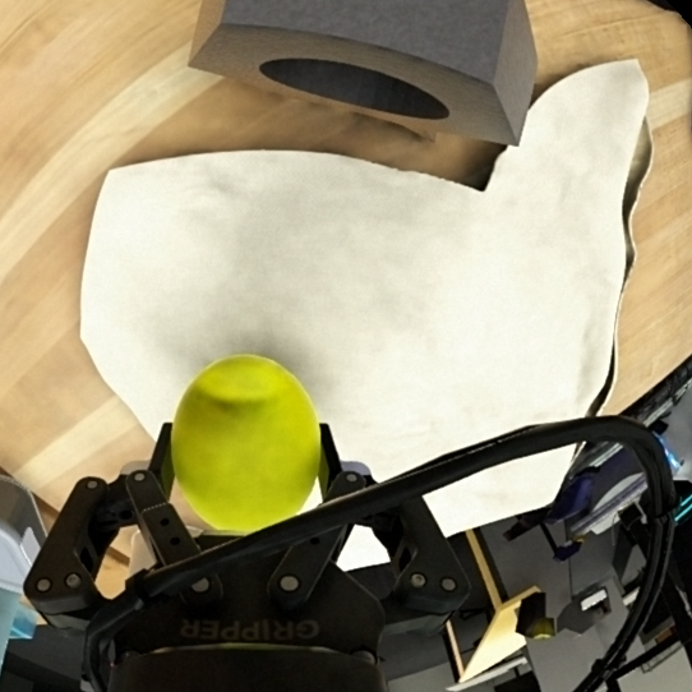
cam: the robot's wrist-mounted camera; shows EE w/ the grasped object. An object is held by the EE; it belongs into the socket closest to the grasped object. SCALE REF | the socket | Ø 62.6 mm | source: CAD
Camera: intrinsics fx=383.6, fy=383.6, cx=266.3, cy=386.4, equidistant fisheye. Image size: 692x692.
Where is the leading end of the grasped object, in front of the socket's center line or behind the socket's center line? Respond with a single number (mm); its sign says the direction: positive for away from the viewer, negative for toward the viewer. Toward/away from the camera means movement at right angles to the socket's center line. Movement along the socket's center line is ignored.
-7.4
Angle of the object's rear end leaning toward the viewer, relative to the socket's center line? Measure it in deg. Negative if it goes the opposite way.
-7
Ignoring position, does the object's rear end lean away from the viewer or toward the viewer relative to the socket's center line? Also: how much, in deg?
7° away
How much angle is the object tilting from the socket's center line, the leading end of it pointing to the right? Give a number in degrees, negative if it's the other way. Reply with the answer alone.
-9
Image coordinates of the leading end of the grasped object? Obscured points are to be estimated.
(243, 366)
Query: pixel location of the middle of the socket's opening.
(354, 89)
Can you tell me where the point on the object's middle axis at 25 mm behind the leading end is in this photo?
(244, 412)
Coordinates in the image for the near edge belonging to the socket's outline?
(367, 68)
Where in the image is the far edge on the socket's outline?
(346, 103)
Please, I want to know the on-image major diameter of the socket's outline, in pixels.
196
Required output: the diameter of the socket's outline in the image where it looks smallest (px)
39
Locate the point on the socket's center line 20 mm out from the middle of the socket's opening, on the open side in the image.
(341, 143)
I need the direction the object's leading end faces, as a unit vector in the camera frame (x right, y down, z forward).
[0.01, -0.76, -0.65]
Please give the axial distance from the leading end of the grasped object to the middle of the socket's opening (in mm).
108.4
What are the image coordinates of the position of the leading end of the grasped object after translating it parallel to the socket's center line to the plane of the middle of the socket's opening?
(303, 73)
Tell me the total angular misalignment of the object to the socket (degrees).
12
